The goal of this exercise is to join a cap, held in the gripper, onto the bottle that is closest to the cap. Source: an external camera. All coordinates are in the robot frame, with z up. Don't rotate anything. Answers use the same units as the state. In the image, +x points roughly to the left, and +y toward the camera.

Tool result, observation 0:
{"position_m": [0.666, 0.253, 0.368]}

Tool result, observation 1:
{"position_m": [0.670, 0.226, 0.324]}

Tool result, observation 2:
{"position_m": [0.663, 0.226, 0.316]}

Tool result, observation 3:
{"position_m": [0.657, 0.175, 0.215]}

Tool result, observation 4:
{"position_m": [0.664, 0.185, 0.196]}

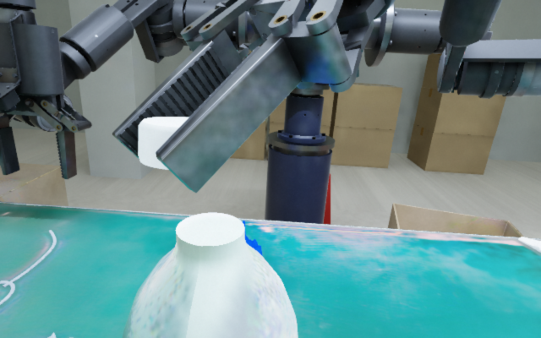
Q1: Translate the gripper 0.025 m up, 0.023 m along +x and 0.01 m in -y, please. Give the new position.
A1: [0.687, 0.175, 0.221]
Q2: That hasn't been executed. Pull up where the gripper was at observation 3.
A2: [0.657, 0.175, 0.215]
